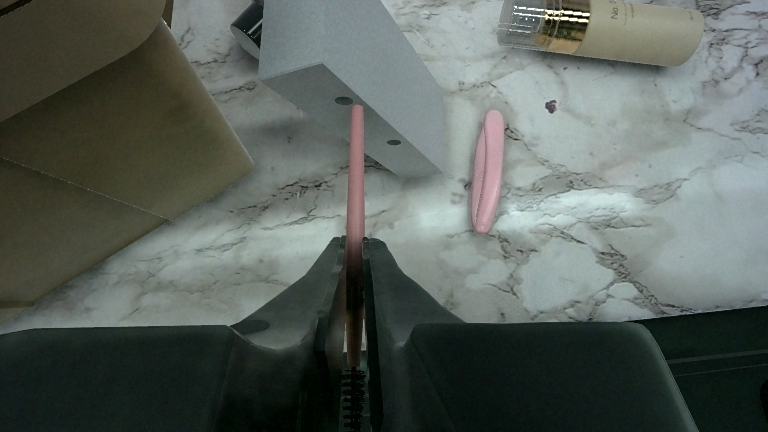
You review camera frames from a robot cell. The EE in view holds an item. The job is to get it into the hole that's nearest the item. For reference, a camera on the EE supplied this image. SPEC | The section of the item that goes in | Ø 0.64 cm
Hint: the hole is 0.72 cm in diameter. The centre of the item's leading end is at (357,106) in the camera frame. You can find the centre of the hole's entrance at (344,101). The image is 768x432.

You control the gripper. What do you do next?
Move the item 5 mm to the left and 2 mm away from the viewer. Then guide it straight in.
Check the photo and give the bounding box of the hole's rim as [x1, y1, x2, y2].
[334, 96, 353, 105]
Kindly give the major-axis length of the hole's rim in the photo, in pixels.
19
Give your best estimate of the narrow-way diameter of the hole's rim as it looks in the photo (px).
9
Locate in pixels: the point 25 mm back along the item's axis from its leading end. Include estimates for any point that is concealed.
(356,167)
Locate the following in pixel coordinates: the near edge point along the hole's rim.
(344,96)
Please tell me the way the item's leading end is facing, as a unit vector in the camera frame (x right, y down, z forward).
[0.00, -0.97, 0.22]
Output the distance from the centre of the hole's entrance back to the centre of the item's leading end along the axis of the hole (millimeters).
3
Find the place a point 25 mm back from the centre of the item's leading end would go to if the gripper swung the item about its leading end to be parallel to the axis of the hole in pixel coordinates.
(355,168)
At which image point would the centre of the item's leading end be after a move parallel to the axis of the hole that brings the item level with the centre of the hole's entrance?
(357,99)
